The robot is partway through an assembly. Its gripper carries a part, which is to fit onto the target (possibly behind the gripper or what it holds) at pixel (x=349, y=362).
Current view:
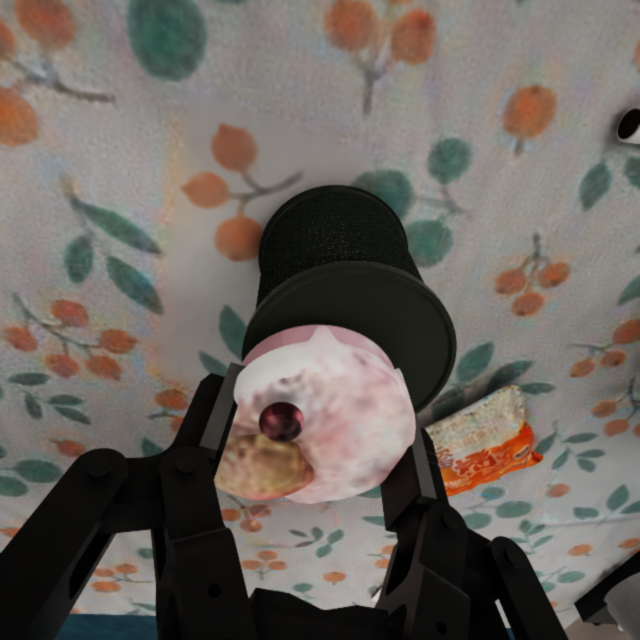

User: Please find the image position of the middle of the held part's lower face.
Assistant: [316, 388]
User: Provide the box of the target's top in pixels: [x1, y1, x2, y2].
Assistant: [247, 271, 449, 431]
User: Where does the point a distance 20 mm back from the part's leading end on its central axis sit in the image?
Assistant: [317, 427]
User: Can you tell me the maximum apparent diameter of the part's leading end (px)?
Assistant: 158
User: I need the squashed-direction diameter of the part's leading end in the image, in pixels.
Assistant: 119
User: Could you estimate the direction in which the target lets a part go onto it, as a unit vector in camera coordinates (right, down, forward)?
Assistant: [-0.04, -0.55, 0.84]
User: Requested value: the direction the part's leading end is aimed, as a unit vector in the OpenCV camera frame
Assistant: [-0.03, -0.54, 0.84]
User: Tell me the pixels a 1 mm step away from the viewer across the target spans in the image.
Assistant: 2.0
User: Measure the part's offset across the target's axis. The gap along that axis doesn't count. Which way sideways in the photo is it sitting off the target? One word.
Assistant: left
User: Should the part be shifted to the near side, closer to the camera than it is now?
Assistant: Yes
